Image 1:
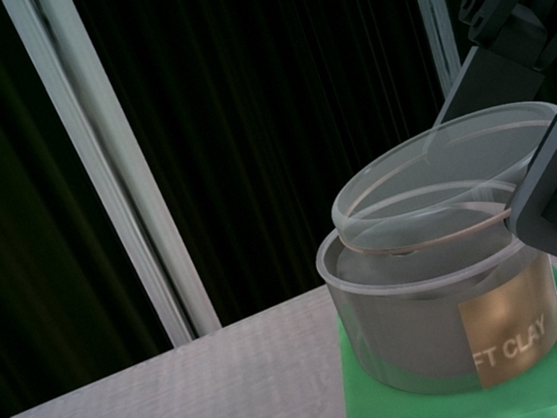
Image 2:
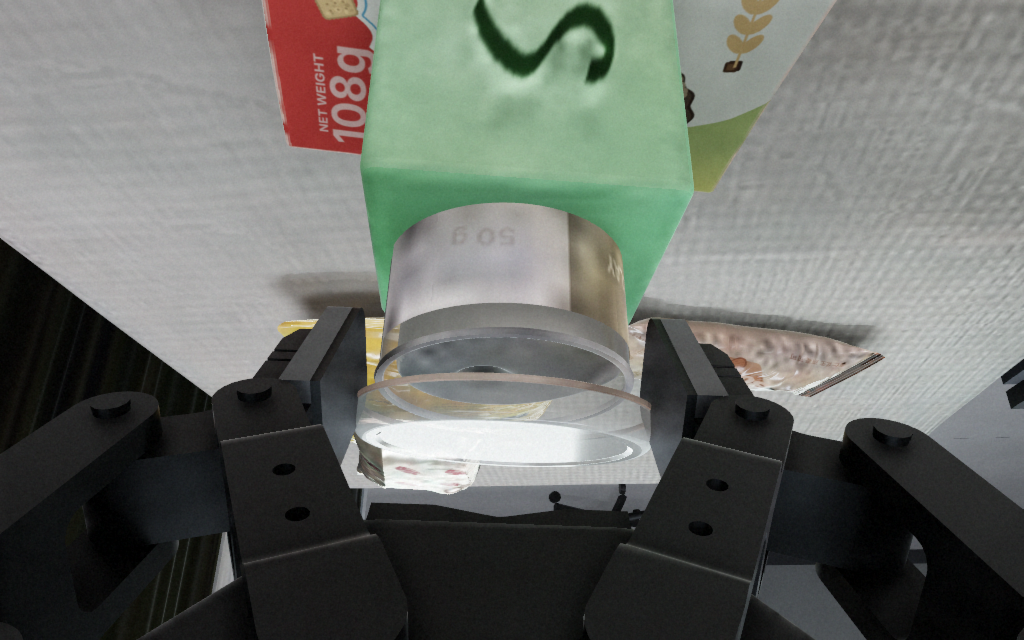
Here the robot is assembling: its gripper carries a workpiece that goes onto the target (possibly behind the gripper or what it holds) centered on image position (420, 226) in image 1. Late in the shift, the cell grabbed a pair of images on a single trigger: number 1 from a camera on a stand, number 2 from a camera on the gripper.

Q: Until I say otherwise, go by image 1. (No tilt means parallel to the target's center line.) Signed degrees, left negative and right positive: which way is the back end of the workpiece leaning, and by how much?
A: -8.2°

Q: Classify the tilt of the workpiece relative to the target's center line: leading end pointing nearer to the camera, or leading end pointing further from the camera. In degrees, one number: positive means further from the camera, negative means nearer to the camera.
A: -0.6

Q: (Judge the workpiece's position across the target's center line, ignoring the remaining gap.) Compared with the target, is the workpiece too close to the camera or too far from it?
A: Too far

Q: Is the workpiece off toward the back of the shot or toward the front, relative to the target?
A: Toward the back
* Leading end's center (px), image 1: [450, 184]
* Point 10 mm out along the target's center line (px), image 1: [410, 193]
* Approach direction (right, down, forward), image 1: [0.35, 0.88, 0.31]
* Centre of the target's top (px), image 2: [504, 389]
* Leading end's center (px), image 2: [505, 409]
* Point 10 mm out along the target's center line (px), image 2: [503, 431]
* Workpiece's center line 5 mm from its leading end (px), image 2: [504, 433]
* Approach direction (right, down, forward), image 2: [0.01, -0.90, 0.44]
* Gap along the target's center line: 0.0085 m
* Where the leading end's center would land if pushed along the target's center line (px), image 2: [505, 372]
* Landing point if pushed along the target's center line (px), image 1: [458, 214]
